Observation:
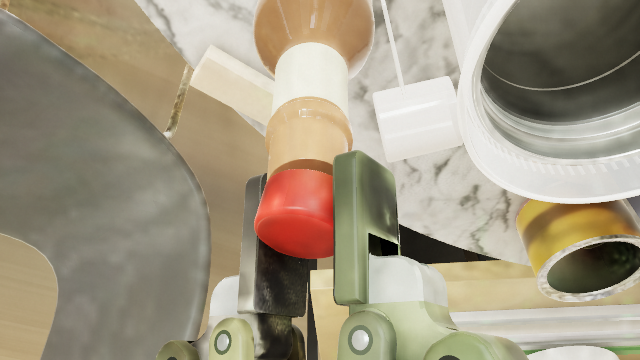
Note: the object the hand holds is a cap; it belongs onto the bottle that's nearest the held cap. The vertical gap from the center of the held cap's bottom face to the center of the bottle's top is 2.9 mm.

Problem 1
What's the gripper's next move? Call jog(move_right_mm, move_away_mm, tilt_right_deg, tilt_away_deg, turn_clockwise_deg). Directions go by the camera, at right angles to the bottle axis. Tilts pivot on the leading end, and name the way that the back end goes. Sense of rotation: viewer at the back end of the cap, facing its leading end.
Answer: jog(-0.5, 0.0, 8, -10, 0)

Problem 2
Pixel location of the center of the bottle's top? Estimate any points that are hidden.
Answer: (307, 189)

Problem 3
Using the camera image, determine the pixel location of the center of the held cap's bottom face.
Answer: (309, 197)

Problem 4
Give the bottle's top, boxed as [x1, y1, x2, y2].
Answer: [266, 158, 349, 216]

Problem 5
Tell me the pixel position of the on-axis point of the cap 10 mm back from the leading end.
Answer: (304, 229)

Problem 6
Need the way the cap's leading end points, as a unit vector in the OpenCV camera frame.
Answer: [0.13, -0.81, 0.57]

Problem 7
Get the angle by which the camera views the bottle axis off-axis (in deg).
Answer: 46

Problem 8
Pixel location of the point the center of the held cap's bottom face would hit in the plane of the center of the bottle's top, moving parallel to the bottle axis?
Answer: (309, 189)

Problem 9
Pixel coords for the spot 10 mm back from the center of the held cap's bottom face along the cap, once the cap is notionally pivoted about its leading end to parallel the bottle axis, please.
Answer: (309, 226)
